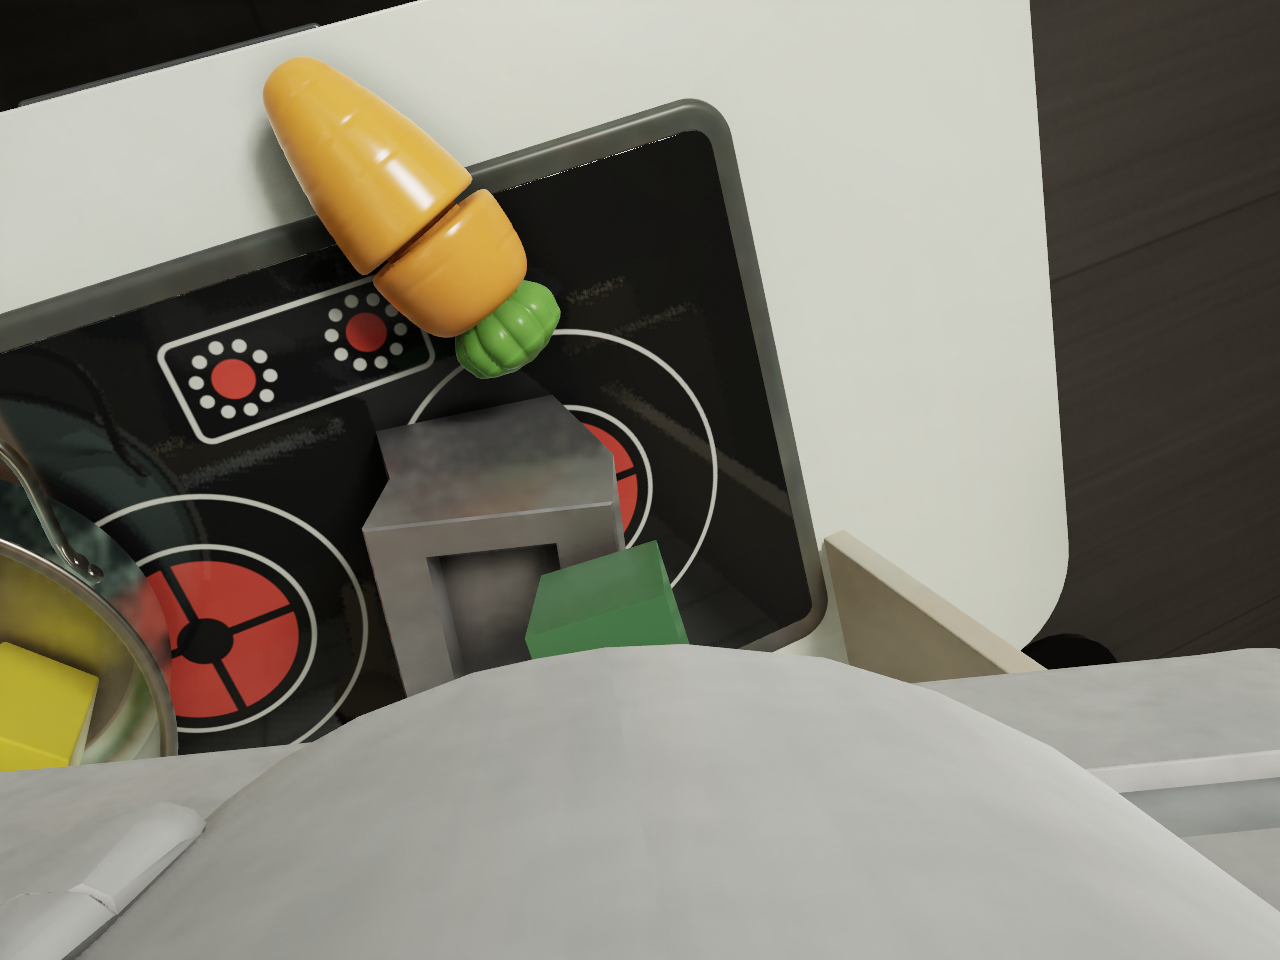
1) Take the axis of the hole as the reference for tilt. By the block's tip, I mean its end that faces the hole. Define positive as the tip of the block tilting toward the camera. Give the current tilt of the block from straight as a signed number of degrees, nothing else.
-13

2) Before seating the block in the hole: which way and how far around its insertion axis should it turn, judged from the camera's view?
clockwise 11°

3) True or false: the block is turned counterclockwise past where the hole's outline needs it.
True

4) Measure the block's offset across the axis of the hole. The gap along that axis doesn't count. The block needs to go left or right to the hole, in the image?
Left

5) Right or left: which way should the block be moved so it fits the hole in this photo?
left

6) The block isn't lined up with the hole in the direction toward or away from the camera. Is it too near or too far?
Too near

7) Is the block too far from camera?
No

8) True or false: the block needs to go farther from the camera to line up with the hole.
True
